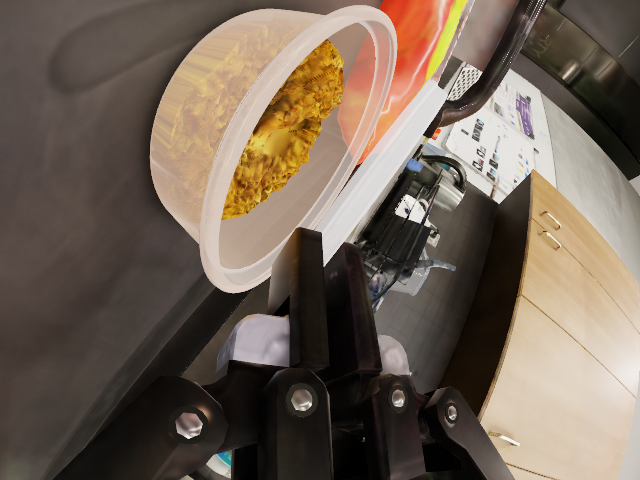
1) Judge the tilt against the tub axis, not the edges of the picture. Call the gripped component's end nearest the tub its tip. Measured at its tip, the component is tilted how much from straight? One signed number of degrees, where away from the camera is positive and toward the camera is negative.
-6°
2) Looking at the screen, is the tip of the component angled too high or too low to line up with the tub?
Too high
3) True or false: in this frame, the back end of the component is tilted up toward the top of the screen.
False
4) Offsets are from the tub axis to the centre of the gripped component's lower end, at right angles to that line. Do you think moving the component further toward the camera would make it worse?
No
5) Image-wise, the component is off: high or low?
Low
